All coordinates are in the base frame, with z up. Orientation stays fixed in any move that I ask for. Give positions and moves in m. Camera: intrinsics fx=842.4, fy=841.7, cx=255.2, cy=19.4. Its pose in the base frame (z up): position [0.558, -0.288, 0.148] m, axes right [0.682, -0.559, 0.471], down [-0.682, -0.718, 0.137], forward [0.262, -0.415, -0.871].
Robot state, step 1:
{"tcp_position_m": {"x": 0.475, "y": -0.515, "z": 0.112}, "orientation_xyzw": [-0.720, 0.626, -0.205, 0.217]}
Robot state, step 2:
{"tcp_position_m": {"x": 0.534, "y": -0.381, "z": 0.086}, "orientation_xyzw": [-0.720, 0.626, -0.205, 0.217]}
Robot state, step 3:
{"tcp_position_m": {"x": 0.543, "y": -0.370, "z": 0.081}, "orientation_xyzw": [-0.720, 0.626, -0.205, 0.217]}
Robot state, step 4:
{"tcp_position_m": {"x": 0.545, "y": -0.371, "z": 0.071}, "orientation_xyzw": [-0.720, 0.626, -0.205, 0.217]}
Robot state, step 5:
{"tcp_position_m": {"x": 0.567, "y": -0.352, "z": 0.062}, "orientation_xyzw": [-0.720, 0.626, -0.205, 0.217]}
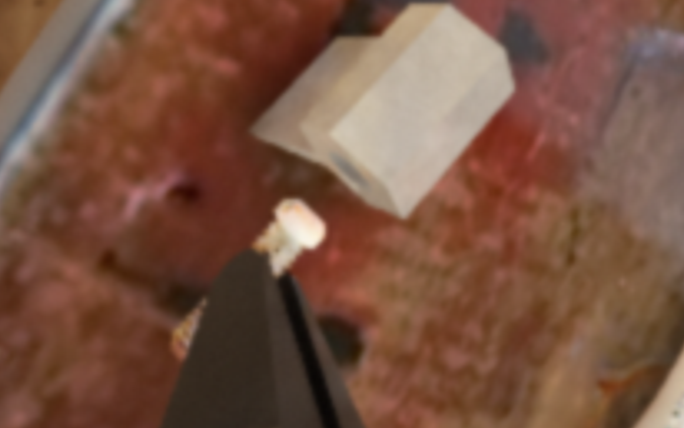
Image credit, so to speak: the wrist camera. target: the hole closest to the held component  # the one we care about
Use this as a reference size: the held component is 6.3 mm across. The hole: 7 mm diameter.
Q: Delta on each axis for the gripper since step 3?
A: {"x": 0.024, "y": 0.018, "z": -0.019}
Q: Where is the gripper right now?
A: {"x": 0.567, "y": -0.352, "z": 0.062}
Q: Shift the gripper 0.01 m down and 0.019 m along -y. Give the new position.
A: {"x": 0.567, "y": -0.371, "z": 0.052}
